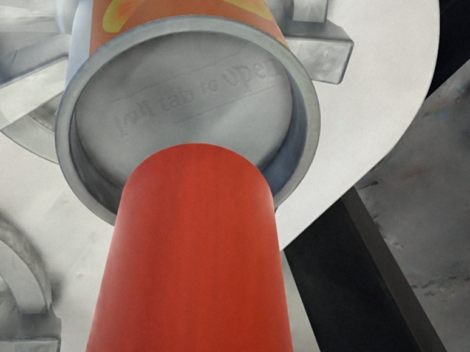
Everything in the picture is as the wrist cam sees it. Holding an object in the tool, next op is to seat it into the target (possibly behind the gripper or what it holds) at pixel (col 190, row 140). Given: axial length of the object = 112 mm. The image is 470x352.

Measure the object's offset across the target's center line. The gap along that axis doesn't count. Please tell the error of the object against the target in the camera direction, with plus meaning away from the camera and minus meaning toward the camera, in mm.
+5 mm
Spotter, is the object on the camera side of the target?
No
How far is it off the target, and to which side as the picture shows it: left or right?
2 mm to the left
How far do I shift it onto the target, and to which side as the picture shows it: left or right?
2 mm to the right
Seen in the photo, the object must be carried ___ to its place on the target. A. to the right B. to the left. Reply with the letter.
A
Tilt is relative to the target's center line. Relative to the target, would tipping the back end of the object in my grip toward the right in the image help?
Yes
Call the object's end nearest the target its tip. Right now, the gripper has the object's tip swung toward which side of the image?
Right
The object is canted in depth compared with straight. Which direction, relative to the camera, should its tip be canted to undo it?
Toward the camera
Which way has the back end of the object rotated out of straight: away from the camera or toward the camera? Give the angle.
Toward the camera, 6°
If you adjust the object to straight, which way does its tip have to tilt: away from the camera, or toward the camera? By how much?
Toward the camera, 6 degrees
